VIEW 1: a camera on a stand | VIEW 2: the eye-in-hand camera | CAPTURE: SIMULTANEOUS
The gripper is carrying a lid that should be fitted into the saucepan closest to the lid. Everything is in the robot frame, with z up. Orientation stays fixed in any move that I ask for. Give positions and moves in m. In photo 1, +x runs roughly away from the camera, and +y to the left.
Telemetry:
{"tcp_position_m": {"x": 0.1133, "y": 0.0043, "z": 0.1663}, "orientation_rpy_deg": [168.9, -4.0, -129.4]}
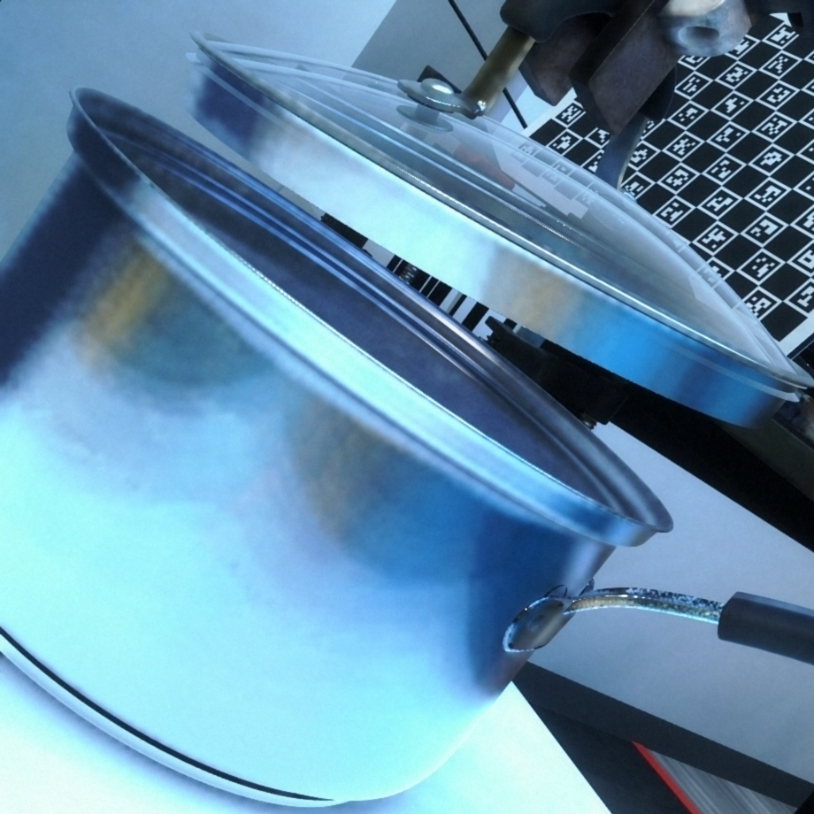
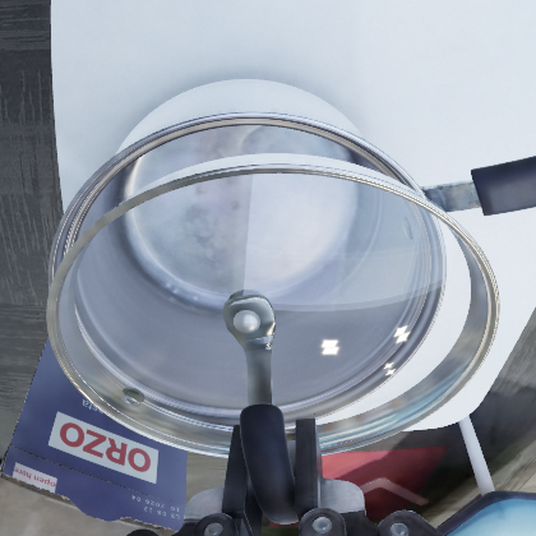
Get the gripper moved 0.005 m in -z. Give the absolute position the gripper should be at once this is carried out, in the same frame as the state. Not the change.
{"x": 0.1133, "y": 0.0043, "z": 0.1613}
